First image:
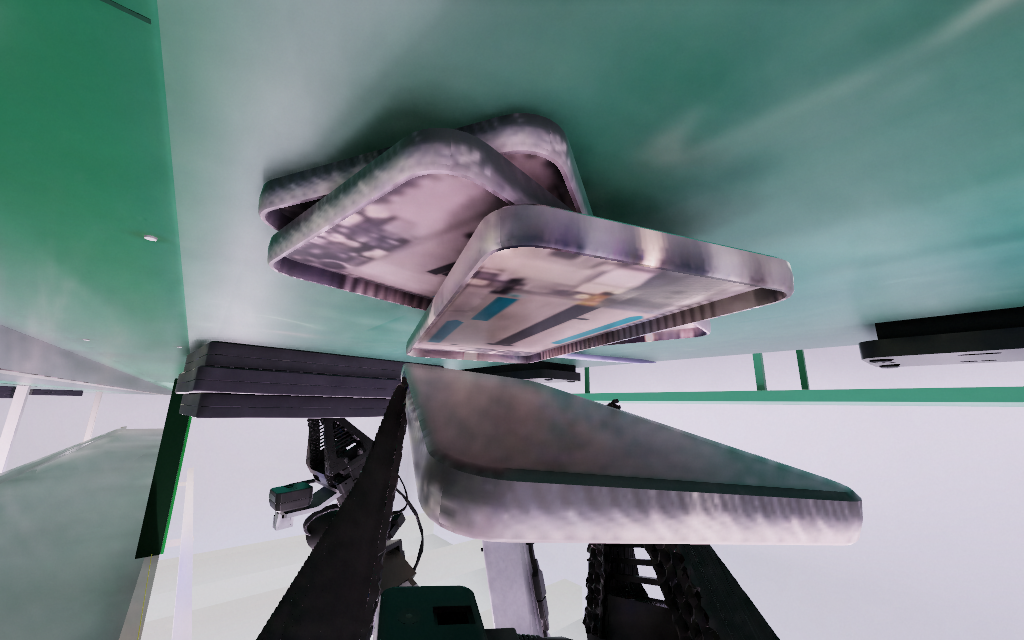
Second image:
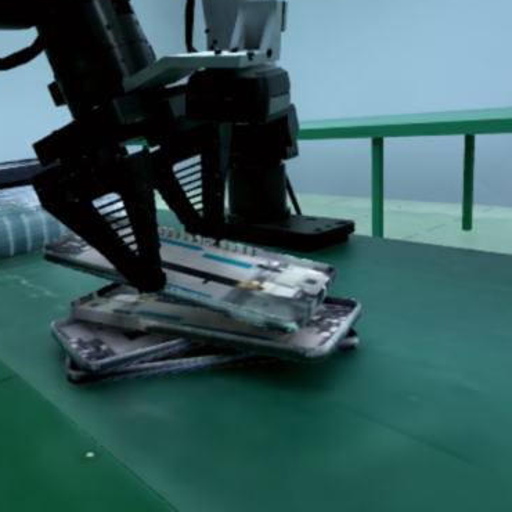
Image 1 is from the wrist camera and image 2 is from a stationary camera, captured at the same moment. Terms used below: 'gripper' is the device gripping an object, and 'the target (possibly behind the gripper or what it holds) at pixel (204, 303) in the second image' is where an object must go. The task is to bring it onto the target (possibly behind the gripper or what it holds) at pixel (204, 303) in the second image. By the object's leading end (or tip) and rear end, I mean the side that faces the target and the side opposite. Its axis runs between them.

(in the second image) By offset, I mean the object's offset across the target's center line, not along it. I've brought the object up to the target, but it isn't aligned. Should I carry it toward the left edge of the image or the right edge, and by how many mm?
The right edge, 12 mm
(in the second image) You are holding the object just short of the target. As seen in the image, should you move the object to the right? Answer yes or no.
Yes
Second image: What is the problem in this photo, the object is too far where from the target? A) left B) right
A
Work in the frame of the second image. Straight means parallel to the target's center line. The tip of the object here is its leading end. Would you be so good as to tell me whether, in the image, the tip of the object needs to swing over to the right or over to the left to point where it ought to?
It needs to swing 6° over to the right.
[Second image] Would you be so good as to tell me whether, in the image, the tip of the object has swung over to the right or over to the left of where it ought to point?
It has swung 6° over to the left.
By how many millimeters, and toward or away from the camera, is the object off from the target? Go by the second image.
1 mm away from the camera.
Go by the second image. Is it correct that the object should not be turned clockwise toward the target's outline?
No
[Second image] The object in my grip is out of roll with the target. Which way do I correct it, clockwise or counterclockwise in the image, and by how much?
Clockwise, by 2°.
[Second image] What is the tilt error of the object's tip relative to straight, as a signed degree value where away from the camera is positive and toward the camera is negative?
+10°
